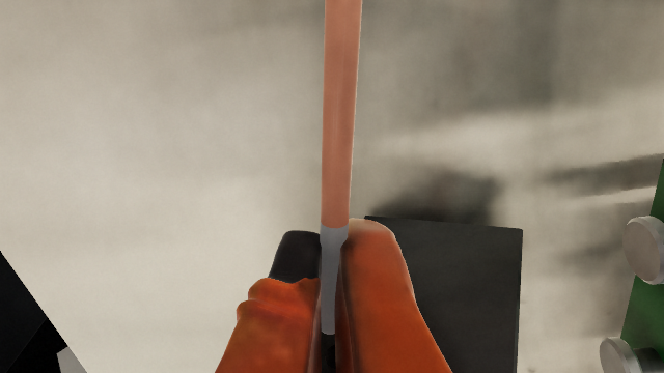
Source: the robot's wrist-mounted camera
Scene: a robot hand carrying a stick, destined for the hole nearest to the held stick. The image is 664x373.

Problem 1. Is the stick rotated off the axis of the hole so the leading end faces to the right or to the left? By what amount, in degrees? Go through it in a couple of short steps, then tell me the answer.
Leading end at x=329, y=329
50 mm back along its center line: x=340, y=64
If it were straight, that would be at x=263, y=70
The difference has a component of 75.9 px to the right
At about 7.6 px/mm, that's 75.9 / 7.6 = 10.0 mm
Its tail end leans asin(10.0 / 50) = 12° that way, so its leading end points to the left
Answer: left, 12°
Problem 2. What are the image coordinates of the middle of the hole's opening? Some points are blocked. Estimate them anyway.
x=339, y=355
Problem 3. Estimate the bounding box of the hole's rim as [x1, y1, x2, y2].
[324, 343, 353, 368]
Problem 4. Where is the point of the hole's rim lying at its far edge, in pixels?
x=336, y=343
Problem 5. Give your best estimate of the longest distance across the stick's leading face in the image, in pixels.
23 px
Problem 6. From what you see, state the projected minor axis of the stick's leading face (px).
18 px
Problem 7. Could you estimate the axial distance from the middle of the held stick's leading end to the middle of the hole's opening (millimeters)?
8.0 mm
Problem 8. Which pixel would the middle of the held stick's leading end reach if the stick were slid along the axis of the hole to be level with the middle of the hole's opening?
x=336, y=356
